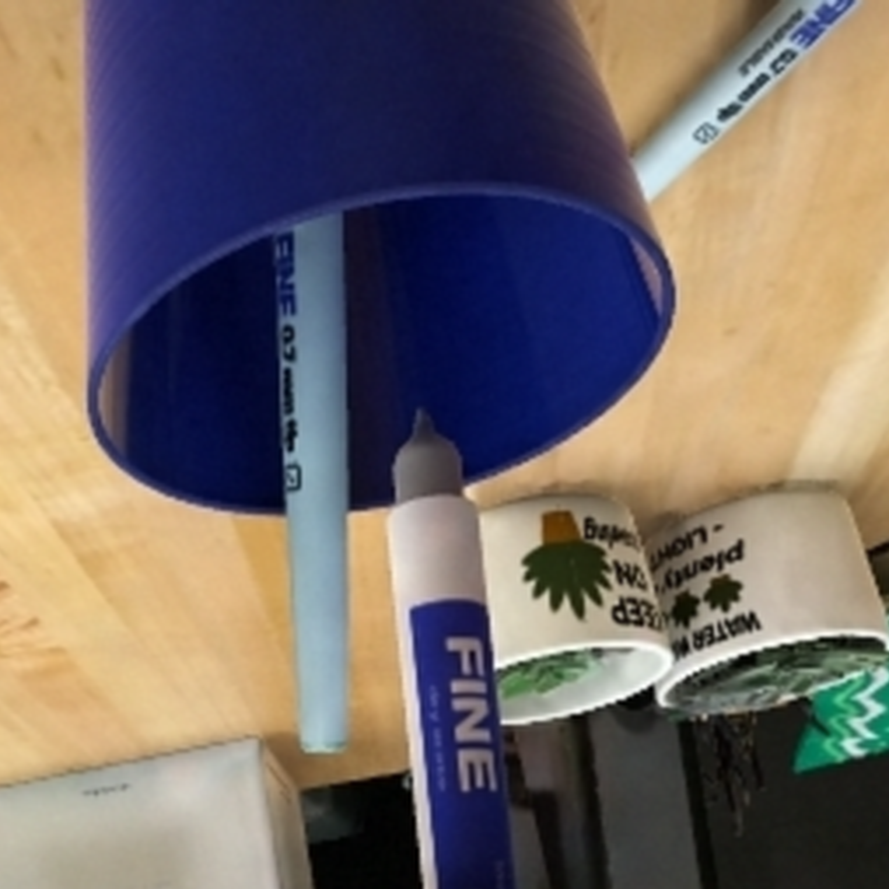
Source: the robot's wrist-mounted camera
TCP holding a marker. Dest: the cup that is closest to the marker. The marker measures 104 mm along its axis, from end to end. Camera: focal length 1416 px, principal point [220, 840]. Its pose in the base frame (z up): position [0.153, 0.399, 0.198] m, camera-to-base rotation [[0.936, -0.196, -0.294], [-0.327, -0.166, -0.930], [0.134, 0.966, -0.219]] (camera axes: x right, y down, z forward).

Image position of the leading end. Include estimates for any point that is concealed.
[421, 408]

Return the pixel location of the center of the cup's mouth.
[376, 383]

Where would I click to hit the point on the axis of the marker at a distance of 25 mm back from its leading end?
[439, 589]

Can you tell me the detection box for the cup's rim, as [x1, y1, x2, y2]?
[99, 195, 664, 510]

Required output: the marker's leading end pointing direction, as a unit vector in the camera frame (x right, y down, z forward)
[-0.06, -0.98, 0.21]

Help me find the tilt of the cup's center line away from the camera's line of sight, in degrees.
61

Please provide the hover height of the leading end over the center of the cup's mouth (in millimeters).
11.6

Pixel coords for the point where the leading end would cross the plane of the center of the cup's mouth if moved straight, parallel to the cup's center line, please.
[407, 329]

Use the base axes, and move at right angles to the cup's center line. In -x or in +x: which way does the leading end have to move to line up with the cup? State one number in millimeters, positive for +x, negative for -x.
-6.7

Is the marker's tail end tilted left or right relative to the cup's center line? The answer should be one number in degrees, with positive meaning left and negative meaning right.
4

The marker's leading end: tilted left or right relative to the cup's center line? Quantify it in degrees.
4° right

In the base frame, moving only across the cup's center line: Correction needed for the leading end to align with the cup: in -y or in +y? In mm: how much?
11.1 mm -y

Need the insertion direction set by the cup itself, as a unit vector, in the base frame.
[0.00, 0.00, -1.00]

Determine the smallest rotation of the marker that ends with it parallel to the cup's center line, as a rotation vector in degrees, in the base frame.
[1, 4, 0]

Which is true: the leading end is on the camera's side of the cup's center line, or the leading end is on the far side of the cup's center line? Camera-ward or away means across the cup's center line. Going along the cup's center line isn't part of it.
Camera's side
